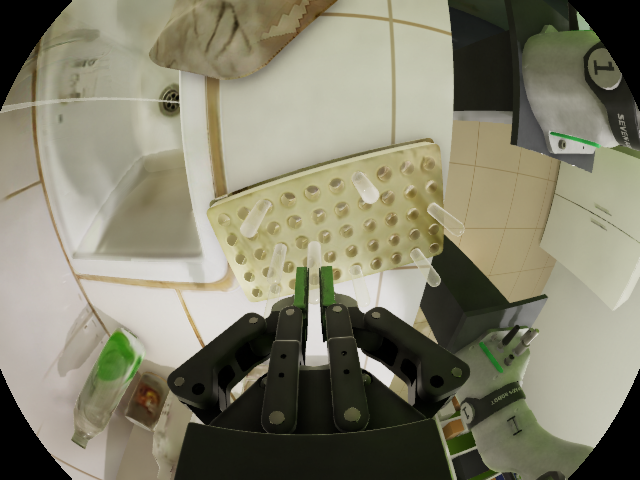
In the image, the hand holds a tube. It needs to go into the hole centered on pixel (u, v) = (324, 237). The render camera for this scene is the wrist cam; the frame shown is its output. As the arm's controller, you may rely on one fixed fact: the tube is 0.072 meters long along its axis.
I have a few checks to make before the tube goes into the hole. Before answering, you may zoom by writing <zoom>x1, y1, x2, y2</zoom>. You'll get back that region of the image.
<zoom>260, 210, 360, 310</zoom>
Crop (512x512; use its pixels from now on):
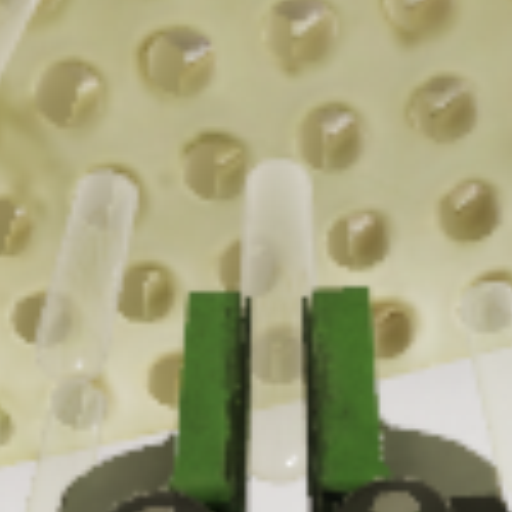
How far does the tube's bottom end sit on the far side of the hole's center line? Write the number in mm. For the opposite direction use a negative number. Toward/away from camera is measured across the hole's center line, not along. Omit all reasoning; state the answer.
2.7
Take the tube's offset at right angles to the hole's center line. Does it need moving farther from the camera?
No.
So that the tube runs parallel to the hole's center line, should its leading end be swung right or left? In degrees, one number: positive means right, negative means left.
0
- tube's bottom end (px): (278, 188)
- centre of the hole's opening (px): (330, 141)
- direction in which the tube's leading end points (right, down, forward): [-0.02, -0.43, 0.90]
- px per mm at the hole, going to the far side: 5.1
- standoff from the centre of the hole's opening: 11.4 mm
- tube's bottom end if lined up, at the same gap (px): (333, 171)
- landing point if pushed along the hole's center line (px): (278, 157)
